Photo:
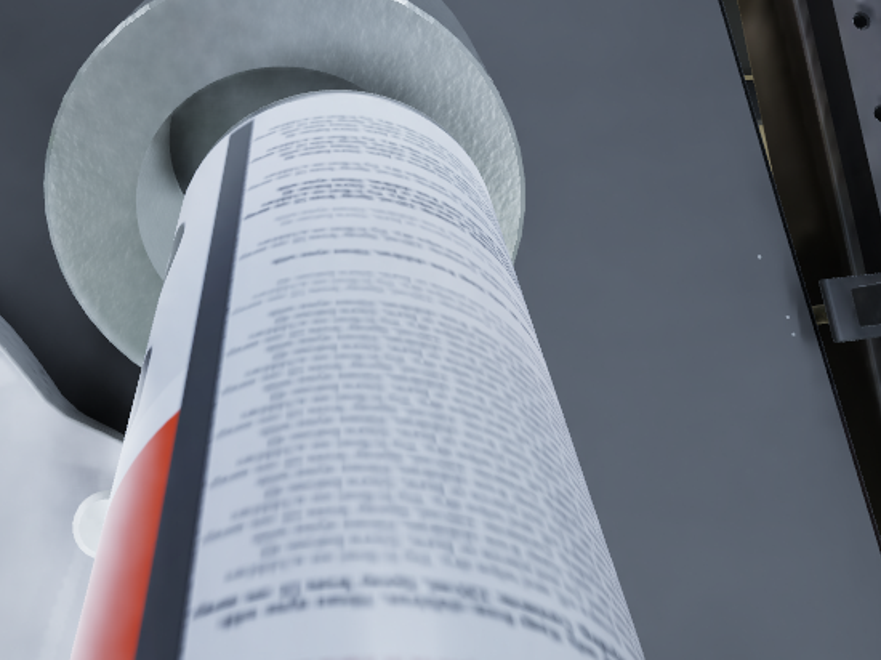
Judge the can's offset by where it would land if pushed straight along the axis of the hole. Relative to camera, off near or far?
Near

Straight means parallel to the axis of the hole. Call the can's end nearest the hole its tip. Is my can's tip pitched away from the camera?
No.

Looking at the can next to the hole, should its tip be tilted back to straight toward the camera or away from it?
Its tip should be tilted back away from the camera.

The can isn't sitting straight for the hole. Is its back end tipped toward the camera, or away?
Away

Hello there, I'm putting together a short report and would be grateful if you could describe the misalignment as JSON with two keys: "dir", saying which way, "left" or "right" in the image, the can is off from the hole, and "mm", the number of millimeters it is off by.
{"dir": "right", "mm": 9.4}

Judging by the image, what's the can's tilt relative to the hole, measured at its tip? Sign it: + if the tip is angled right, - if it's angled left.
-2°

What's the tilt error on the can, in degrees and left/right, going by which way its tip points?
2° left

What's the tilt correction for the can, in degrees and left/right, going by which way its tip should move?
2° right
